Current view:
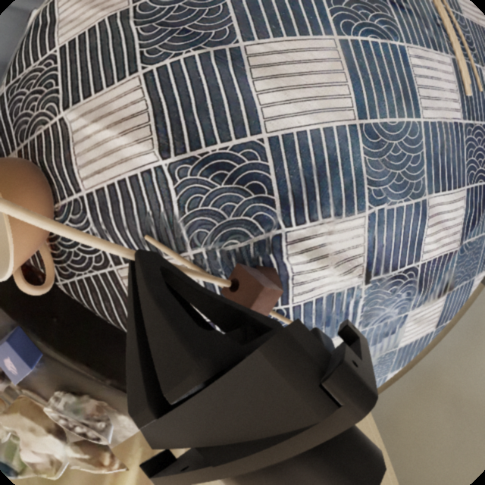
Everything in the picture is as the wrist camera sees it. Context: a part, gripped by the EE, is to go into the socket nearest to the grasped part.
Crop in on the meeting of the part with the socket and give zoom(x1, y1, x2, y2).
zoom(170, 220, 270, 320)
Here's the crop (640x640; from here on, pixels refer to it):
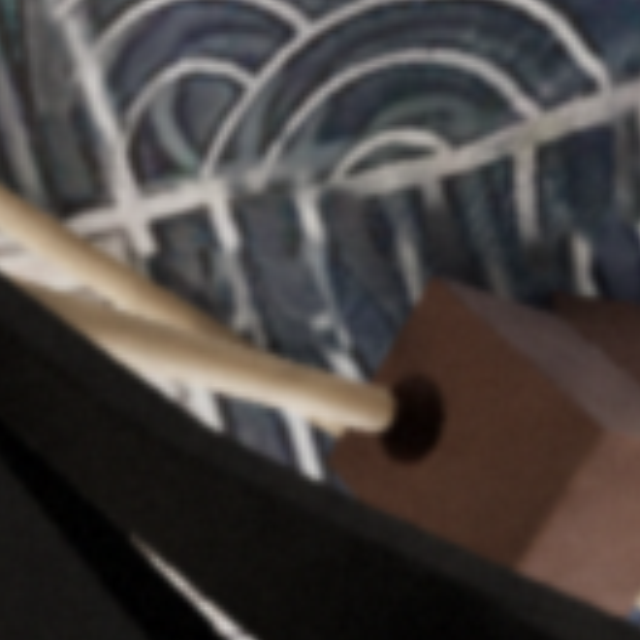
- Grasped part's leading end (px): (380, 410)
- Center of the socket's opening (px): (411, 419)
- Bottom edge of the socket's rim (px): (400, 465)
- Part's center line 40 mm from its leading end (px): (121, 337)
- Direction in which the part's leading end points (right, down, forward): [0.58, 0.31, 0.75]
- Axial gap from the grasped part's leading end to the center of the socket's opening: 2 mm
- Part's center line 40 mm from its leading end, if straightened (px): (90, 338)
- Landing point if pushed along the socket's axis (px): (395, 413)
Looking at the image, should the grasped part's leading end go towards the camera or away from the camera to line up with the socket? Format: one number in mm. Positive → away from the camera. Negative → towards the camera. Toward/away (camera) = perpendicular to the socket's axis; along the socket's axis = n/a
-3
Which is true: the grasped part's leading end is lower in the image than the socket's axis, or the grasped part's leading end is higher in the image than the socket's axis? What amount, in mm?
0 mm
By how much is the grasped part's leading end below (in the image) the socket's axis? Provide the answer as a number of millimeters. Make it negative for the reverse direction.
0
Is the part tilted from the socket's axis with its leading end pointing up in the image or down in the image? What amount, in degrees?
Down, 1°
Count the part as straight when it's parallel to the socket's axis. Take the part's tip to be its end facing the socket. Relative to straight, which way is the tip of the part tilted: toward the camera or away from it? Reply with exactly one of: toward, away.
away
